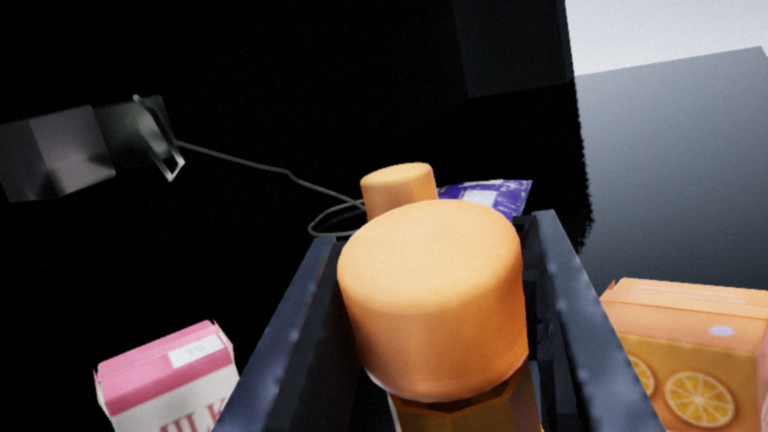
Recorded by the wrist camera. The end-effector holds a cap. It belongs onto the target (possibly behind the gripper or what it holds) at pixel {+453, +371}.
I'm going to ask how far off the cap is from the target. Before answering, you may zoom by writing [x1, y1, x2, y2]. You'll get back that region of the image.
[330, 152, 610, 432]
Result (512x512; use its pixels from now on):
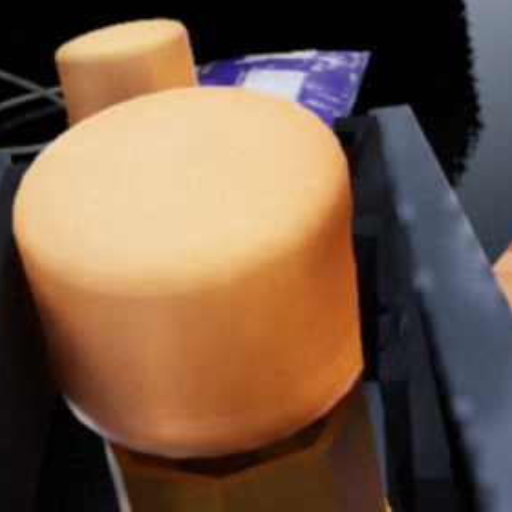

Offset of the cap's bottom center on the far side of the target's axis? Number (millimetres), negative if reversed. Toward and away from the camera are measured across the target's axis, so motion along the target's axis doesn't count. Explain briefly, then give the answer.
Bottom at (208, 329), target at (225, 400)
Gap along the axis ≈ 5.8 mm
Pushed straight on, it lands at (220, 381)
Its miss has a component of 19.9 px to the far side
Scale that way ≈ 5.57 px/mm
Offset = 19.9 / 5.57 = 3.6 mm
Answer: 3.6

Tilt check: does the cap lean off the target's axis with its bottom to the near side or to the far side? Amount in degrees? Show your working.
If it were straight, the cap would be seen about 62° from end-on
It's seen about 47° from end-on
Its top leans 62 - 47 = 15° to the near side, so its bottom points to the far side
Answer: Far side, 15°
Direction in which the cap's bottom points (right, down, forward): [0.22, 0.83, 0.52]
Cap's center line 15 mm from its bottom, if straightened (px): (178, 187)
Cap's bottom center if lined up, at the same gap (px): (214, 347)
